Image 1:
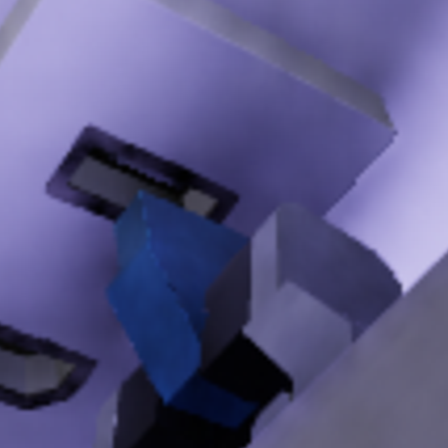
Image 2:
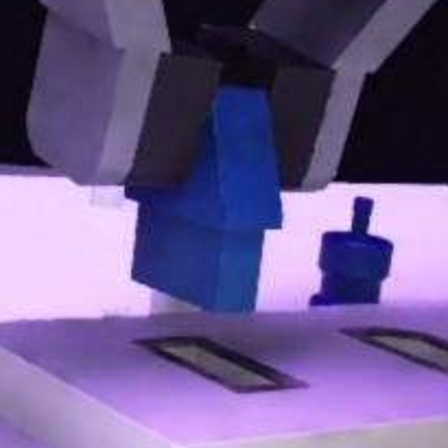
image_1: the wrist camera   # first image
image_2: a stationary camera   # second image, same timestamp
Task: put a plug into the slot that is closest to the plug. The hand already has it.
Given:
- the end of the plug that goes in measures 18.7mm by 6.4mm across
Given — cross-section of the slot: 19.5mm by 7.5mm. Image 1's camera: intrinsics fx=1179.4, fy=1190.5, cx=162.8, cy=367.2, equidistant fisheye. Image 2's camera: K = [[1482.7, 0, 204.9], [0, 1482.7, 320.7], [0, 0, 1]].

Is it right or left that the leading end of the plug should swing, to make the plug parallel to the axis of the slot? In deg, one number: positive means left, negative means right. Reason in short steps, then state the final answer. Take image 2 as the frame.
Leading end at (191, 295)
20 mm back along its center line: (208, 139)
If it were straight, that would be at (210, 139)
The difference has a component of 1.8 px left
At about 8.01 px/mm, that's 1.8 / 8.01 = 0.2 mm
Its rear end leans asin(0.2 / 20) = 1° that way, so its leading end points right
=> 1

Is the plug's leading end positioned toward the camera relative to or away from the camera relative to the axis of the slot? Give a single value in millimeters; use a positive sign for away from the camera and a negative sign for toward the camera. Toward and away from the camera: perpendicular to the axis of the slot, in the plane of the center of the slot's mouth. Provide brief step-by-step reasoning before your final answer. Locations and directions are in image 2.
Image 2: leading end at (191, 295), slot at (217, 362)
Image 1: leading end at (188, 233), slot at (144, 193)
Let g be the gap along the axis, d the offset away from image 2's camera, and s the offset to the right in image 2
s ≈ -4.5 mm
In image 2 it looks 8.1 mm out along the axis: 0.97 g + 0.25 d = 8.1
In image 1 it looks 5.9 mm out along the axis: 0.63 g + 0.76 d + 0.17 s = 5.9
Solving: g = 7.7 mm, d = 2.3 mm
=> 2.3

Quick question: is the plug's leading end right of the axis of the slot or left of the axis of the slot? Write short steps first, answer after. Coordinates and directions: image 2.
Leading end at (191, 295), slot at (217, 362)
Gap along the axis ≈ 7.8 mm
Pushed straight in, it lands at (183, 353)
Its miss has a component of 34.7 px left
Scale that way ≈ 7.8 px/mm
Offset = 34.7 / 7.8 = 4.4 mm
=> left
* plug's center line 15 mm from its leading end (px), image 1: (206, 318)
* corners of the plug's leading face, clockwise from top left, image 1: (140, 189), (261, 242), (233, 274), (113, 225)
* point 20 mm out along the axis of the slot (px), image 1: (160, 299)
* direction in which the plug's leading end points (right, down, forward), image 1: [-0.12, -0.73, 0.67]
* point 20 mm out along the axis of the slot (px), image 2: (237, 208)
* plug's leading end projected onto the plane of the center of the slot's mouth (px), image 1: (181, 195)
